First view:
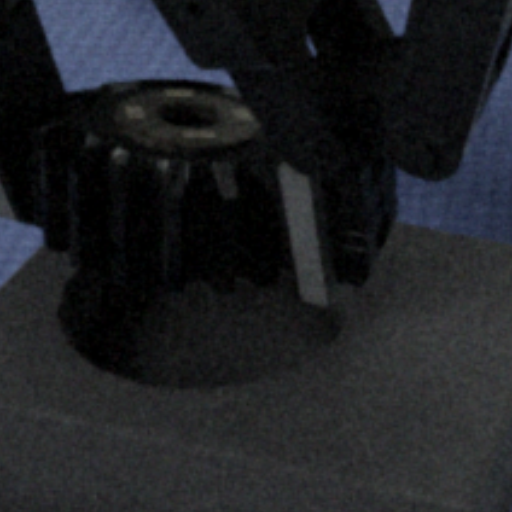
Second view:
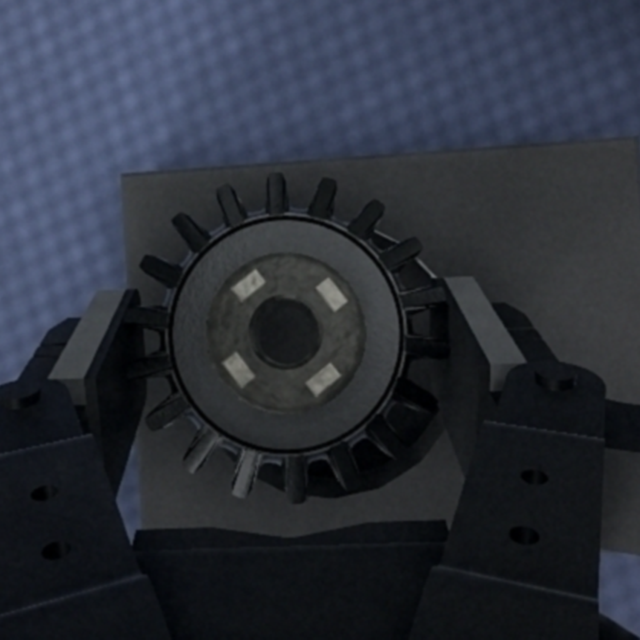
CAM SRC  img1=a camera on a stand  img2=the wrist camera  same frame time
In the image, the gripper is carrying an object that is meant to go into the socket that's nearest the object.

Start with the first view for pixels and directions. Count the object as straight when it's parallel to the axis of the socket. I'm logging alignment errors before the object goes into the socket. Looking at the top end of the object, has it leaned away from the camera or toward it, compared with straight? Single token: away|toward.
away

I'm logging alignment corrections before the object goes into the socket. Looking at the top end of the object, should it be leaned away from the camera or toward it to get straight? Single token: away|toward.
toward

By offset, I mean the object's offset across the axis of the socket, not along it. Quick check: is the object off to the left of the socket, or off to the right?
It's off to the left.

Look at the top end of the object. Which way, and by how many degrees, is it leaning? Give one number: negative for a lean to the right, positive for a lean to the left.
-7°

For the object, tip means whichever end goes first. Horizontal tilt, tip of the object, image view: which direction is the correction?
Right

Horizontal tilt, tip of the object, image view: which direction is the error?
Left

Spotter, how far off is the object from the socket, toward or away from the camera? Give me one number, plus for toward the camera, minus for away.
-8 mm

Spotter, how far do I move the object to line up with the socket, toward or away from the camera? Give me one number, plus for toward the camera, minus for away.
+8 mm
